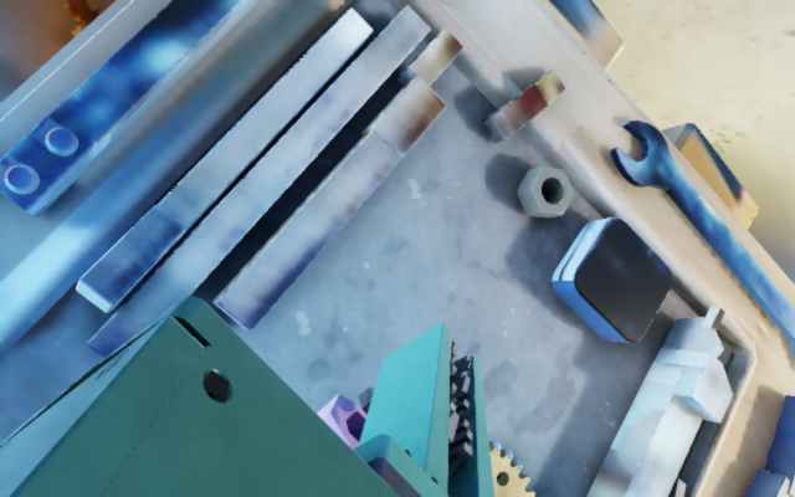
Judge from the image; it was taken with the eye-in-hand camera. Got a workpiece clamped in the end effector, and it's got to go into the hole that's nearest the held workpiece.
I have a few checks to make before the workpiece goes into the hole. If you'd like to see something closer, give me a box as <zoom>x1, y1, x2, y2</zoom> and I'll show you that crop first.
<zoom>300, 350, 430, 480</zoom>
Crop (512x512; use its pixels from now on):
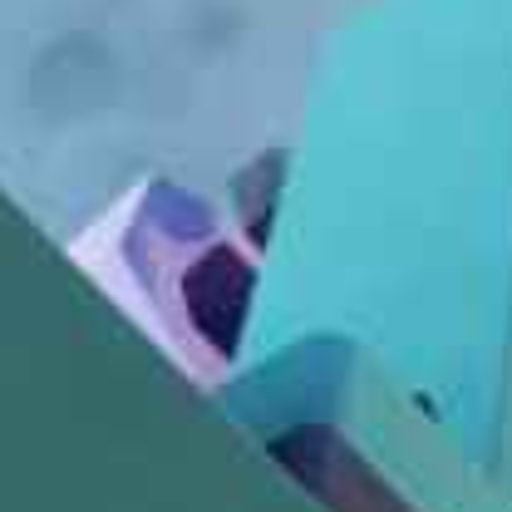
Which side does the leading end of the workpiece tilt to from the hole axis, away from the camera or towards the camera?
towards
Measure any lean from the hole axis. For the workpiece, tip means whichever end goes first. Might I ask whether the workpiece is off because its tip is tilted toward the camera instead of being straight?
Yes
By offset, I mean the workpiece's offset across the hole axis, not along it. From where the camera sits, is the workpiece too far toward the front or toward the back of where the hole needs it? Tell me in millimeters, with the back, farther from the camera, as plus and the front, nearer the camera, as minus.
+3.4 mm
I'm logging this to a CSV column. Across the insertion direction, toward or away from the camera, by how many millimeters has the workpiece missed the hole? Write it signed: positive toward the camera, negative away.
-3.4
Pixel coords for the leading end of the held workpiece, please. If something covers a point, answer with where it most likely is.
(271, 231)
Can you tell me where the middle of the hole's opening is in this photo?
(243, 315)
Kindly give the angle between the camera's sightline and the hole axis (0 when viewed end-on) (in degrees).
65°
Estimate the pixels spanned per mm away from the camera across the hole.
5.3
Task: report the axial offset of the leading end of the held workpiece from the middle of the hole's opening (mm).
5.0 mm
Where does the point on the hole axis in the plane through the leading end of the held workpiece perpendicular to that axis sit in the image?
(287, 277)
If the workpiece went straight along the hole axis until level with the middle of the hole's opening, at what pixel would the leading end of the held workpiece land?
(228, 269)
